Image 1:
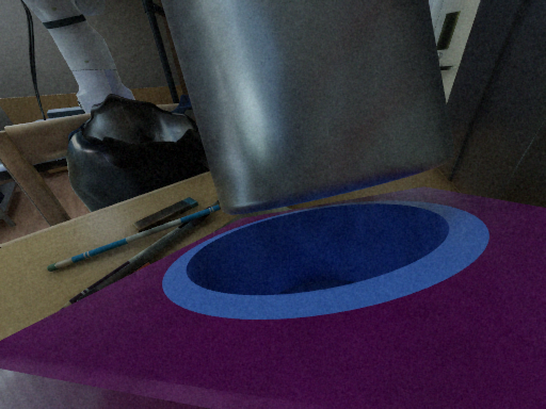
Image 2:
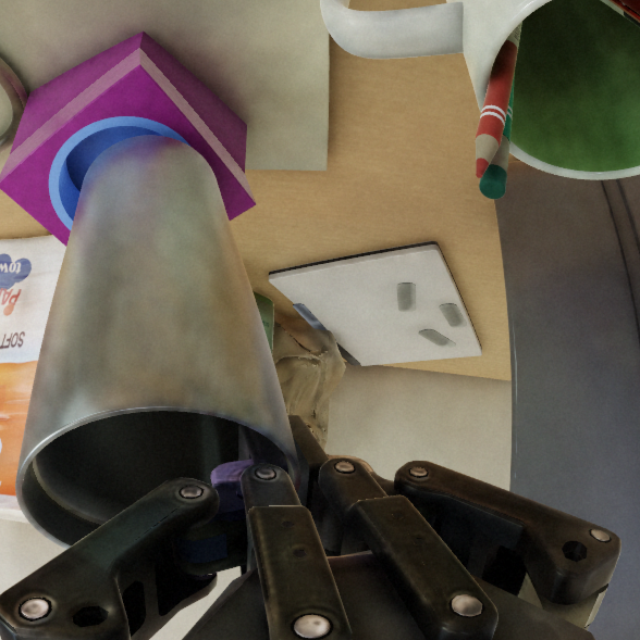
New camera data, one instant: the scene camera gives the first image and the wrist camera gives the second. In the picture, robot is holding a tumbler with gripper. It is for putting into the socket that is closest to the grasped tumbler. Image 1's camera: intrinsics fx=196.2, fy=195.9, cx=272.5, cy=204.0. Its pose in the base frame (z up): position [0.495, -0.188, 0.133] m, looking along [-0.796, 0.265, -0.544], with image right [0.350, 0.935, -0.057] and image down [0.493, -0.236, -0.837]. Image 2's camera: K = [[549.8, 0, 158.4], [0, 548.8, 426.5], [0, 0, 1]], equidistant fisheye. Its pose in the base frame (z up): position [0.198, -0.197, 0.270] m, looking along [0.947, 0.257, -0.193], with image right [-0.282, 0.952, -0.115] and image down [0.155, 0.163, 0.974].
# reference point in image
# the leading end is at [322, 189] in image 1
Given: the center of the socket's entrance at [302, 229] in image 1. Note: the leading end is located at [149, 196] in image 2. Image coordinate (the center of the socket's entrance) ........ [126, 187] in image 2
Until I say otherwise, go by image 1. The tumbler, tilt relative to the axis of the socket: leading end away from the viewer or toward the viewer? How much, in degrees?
1 degree toward
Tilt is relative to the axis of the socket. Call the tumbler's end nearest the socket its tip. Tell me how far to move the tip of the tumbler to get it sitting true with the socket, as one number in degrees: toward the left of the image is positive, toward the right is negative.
2°
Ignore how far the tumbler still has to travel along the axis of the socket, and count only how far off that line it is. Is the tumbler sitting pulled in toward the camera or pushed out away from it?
Pushed out away from the camera, 8.7 mm.
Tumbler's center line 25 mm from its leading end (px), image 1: [306, 121]
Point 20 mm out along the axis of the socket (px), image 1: [290, 171]
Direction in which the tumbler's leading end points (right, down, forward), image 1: [0.25, 0.97, 0.07]
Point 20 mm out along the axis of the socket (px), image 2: [125, 204]
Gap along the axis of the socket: 11.4 mm
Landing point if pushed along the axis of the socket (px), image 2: [149, 187]
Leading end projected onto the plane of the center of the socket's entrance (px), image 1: [327, 219]
